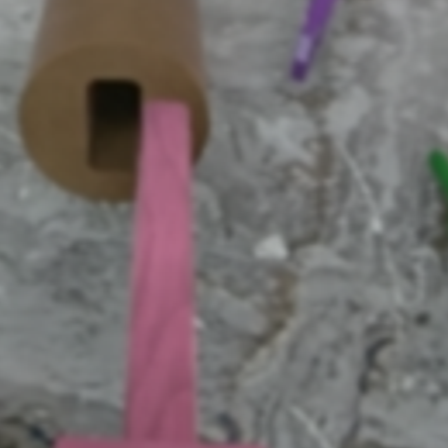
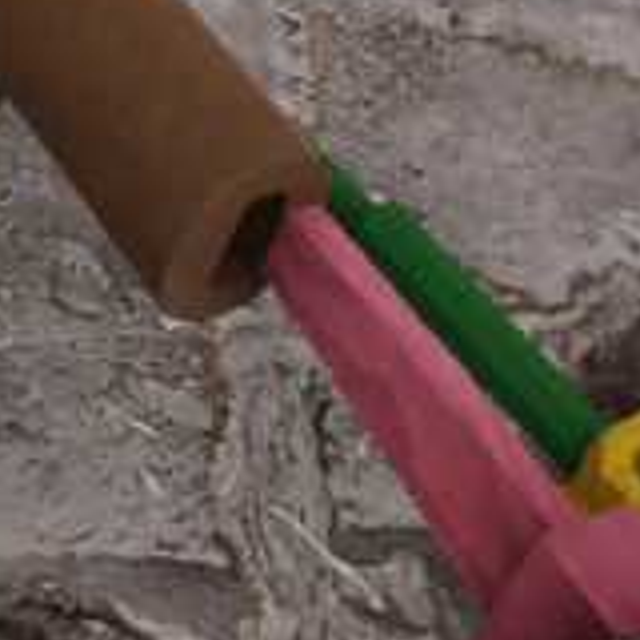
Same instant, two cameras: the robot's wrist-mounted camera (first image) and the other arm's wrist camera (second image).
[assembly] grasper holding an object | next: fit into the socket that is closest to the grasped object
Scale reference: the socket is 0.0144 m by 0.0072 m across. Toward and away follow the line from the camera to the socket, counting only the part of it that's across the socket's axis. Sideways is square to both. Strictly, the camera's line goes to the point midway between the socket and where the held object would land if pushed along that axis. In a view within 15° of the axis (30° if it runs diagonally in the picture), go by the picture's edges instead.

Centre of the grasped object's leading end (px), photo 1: (164, 131)
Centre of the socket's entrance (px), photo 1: (113, 126)
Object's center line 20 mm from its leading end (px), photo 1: (161, 222)
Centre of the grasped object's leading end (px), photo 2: (287, 234)
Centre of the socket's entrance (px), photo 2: (247, 241)
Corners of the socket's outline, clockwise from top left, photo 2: (249, 200), (292, 189), (246, 281), (203, 293)
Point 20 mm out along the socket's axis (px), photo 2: (331, 352)
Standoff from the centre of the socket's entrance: 0.3 mm
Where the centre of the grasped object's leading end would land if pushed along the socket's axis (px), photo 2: (286, 233)
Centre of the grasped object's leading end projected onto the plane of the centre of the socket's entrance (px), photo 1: (164, 129)

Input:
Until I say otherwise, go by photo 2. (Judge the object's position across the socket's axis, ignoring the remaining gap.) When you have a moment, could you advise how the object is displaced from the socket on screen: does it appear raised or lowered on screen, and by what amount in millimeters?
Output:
Raised, 4.2 mm

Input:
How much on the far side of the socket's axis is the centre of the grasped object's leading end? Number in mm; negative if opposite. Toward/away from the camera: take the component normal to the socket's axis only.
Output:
+5.2

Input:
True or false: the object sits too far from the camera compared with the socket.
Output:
True

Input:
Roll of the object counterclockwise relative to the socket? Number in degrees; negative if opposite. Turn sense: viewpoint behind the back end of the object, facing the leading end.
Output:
-2.2

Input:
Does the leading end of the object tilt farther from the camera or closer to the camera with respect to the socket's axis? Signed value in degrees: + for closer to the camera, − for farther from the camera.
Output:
-1.7
